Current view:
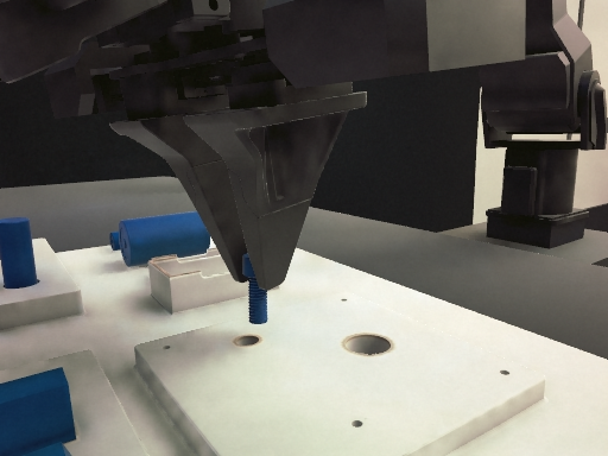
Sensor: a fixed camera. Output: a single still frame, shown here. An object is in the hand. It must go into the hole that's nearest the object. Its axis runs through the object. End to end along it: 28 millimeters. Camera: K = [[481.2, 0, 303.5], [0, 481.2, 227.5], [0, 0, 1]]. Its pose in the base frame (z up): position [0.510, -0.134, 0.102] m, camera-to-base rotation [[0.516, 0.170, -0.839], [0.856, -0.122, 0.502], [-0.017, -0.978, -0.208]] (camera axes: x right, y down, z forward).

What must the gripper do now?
Swing the object's back end 2° left, pivoting on its bottom. Move the object 4.7 mm left and 1.2 mm towards the camera. Then push it straight in.
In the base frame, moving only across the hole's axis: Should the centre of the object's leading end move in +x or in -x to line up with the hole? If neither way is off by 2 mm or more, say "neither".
neither
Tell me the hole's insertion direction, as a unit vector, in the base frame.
[0.00, 0.00, -1.00]
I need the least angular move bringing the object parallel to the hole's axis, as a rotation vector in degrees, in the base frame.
[3, 1, 0]
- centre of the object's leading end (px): (258, 321)
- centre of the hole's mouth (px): (247, 340)
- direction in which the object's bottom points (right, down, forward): [-0.01, 0.99, 0.17]
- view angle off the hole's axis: 65°
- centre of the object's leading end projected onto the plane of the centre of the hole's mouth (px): (259, 338)
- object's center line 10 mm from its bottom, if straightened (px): (257, 298)
